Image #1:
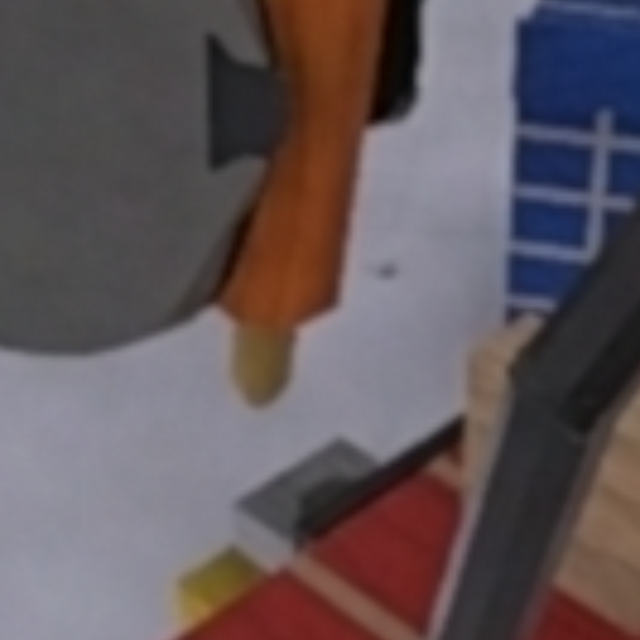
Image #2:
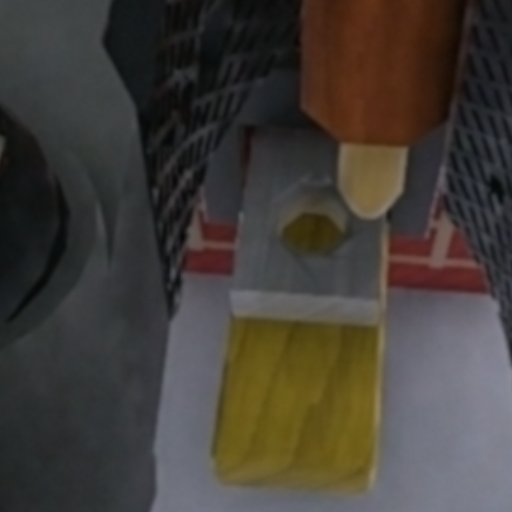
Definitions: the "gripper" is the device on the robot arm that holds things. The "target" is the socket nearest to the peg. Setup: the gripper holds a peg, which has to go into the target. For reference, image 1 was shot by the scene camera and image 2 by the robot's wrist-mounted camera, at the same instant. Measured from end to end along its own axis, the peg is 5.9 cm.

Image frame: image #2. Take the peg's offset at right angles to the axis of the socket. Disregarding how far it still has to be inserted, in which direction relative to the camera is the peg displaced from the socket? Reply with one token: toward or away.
toward
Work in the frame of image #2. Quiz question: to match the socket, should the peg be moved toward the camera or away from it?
Away from it
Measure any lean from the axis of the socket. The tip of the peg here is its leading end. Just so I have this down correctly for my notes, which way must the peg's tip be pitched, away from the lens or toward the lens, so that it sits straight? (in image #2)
Away
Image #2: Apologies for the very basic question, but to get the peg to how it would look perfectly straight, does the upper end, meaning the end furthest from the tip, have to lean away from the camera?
No
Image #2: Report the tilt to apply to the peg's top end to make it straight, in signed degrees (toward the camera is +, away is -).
+11.2°
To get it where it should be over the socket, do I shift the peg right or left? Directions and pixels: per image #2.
left
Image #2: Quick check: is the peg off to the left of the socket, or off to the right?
It's off to the right.
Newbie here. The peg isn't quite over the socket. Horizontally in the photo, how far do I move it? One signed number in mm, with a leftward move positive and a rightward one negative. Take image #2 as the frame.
+6 mm
